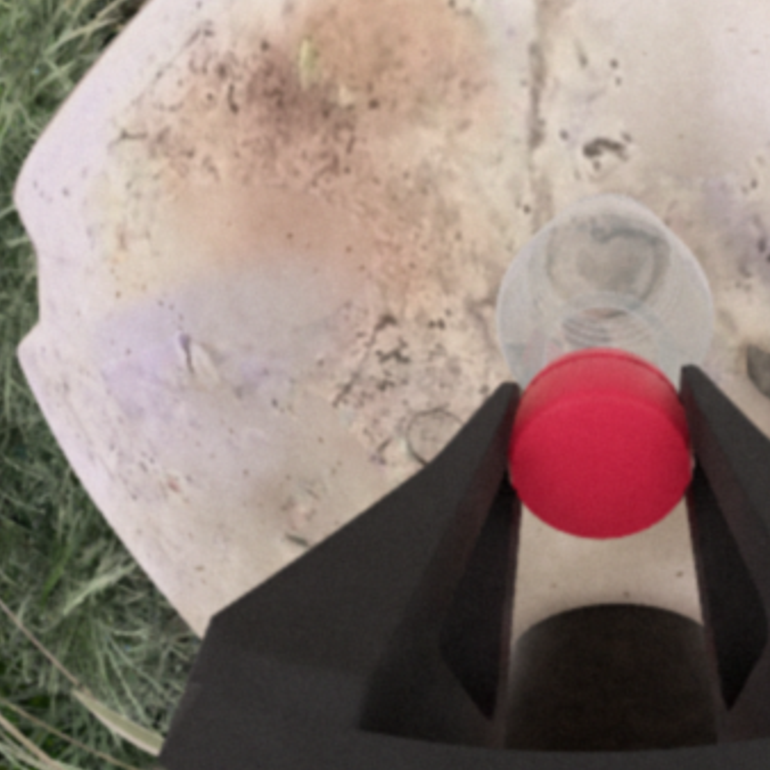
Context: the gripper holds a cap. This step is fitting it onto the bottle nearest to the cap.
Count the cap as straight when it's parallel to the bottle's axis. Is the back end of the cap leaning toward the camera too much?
No
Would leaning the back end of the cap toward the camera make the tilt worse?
No
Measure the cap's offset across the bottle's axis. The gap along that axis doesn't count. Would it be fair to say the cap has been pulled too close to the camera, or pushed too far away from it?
pushed
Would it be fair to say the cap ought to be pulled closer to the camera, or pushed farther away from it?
pulled
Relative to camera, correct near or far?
Near
